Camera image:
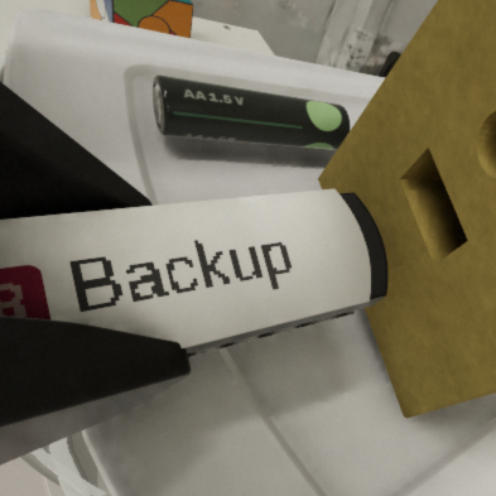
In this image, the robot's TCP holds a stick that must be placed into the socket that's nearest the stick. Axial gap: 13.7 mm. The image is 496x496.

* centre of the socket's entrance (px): (431, 207)
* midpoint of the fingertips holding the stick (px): (140, 295)
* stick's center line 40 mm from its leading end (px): (67, 305)
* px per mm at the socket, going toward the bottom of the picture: 5.2
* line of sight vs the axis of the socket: 48°
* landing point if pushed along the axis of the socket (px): (434, 241)
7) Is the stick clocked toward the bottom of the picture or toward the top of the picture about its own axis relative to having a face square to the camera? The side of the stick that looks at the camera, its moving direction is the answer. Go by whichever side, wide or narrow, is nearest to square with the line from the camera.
up
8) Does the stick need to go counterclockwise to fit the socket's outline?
Yes
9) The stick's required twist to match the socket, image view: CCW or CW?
CCW
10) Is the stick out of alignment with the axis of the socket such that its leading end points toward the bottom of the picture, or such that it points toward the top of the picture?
up
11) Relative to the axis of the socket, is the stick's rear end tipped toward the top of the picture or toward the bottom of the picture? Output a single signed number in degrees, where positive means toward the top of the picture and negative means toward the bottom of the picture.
-4
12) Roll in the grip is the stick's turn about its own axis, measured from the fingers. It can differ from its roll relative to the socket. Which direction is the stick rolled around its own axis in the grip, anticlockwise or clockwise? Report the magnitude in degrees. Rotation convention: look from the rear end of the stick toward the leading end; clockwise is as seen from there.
clockwise, 14°
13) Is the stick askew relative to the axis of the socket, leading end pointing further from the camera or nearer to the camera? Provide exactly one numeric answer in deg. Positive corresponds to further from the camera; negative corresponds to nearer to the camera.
-12
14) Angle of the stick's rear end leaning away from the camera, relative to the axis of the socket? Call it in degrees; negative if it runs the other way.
12
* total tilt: 12°
